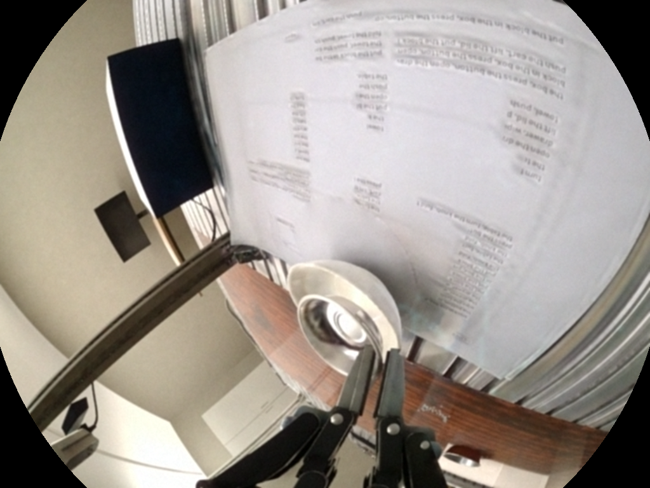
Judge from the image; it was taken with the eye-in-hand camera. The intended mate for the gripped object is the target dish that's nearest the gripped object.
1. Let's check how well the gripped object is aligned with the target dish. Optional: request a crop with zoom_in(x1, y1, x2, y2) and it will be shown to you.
zoom_in(220, 120, 580, 480)
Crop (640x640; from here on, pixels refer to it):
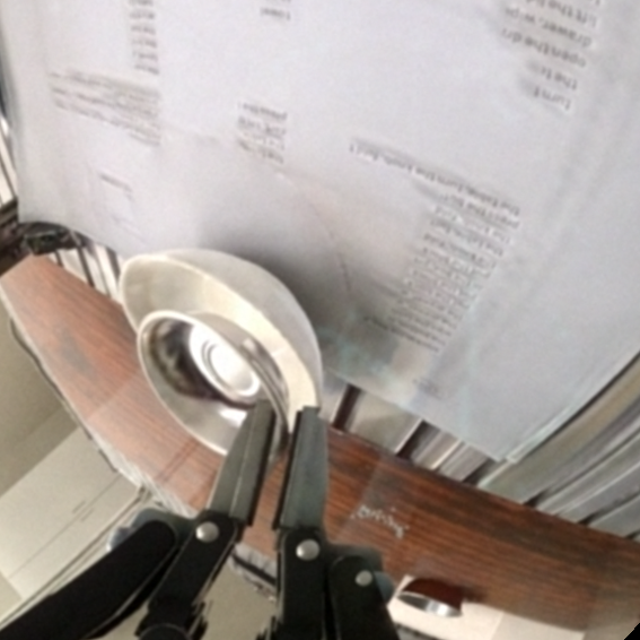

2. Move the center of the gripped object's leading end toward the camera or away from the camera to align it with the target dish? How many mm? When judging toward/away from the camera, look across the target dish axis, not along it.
Away, 21 mm

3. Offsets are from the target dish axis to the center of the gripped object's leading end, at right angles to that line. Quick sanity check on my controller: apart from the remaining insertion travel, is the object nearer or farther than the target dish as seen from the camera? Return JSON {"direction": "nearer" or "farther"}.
{"direction": "nearer"}

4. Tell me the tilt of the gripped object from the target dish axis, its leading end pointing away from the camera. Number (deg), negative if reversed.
8
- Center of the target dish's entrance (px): (208, 354)
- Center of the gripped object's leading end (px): (232, 368)
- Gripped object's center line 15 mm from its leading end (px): (204, 394)
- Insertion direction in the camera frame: [0.63, -0.52, 0.57]
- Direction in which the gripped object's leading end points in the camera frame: [0.68, -0.37, 0.64]
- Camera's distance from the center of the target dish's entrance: 17.1 cm
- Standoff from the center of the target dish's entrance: 8 mm
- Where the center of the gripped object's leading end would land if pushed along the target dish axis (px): (245, 353)
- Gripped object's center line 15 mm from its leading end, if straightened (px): (206, 399)
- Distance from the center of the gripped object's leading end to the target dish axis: 24 mm
